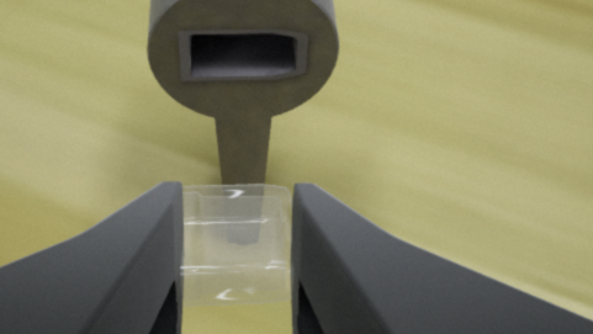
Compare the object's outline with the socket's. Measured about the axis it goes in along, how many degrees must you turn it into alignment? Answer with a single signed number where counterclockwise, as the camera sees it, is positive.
-2 degrees
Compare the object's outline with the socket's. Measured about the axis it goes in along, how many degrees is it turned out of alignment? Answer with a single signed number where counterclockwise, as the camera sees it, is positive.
+2 degrees
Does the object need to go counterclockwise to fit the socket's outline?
No
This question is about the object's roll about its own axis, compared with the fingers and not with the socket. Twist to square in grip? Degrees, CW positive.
+2°
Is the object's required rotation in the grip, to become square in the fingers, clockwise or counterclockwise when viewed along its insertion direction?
Clockwise
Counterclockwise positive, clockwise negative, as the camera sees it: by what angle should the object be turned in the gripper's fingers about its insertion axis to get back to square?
-2°
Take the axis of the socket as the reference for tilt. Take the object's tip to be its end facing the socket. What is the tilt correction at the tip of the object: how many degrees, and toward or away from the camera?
5° toward the camera
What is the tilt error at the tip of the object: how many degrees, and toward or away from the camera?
5° away from the camera
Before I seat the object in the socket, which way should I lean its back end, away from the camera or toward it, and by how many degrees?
Away from the camera, by 5 degrees.
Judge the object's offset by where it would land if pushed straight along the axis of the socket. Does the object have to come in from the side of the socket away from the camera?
No
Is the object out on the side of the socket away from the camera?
No
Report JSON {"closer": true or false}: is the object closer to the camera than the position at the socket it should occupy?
{"closer": true}
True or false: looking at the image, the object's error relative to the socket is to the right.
False
